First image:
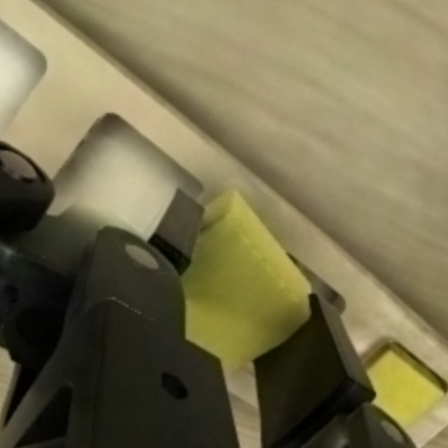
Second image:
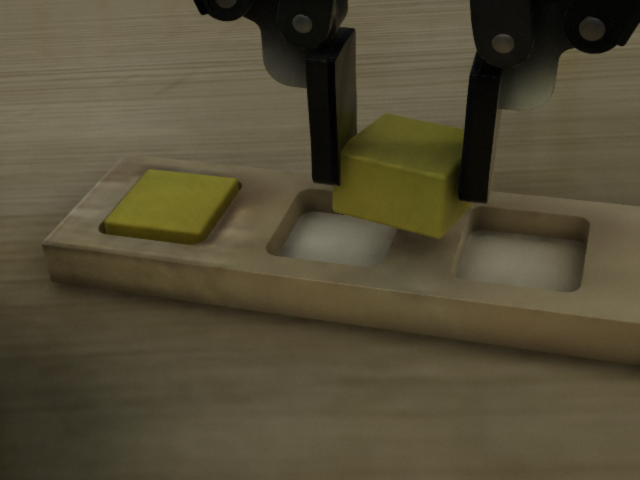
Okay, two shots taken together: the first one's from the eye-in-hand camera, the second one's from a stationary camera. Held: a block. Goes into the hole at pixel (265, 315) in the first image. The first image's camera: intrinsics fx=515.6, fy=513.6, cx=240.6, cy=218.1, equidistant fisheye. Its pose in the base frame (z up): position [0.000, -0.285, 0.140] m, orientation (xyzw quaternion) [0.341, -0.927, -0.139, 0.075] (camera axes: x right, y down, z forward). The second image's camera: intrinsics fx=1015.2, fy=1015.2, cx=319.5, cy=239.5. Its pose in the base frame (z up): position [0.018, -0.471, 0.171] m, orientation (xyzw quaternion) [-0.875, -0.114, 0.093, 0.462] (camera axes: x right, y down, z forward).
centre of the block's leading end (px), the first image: (222, 271)
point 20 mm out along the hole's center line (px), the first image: (272, 354)
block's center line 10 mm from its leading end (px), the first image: (218, 292)
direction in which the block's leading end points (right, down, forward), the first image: [0.05, -0.36, 0.93]
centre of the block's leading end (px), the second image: (409, 203)
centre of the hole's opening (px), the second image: (338, 225)
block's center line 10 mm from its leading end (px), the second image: (411, 168)
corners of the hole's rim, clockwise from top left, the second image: (301, 186), (410, 198), (380, 268), (261, 253)
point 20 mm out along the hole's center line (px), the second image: (335, 163)
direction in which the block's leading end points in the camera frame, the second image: [-0.01, 0.88, 0.48]
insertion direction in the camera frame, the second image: [0.06, 0.83, 0.56]
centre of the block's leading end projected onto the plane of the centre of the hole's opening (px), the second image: (409, 249)
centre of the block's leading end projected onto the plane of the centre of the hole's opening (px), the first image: (221, 249)
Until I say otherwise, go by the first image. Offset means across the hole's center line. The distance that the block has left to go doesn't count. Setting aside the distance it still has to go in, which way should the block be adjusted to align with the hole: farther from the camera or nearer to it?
Farther
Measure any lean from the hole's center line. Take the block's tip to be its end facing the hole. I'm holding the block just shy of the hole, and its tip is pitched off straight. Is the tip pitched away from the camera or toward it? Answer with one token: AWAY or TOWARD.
TOWARD
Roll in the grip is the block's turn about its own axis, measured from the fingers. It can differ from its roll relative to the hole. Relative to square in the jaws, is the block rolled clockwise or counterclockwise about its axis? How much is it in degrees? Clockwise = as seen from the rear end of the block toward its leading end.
14 degrees clockwise
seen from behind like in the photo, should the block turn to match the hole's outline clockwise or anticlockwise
anticlockwise
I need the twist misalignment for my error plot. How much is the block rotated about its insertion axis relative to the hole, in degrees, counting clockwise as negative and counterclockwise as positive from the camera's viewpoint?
-12°
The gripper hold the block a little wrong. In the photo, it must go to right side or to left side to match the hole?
Right side
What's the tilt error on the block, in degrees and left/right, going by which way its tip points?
6° right
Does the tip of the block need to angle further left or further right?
Further left
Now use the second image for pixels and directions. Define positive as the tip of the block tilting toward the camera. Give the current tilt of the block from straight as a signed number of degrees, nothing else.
5
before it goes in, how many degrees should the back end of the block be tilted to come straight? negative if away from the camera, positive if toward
+5°
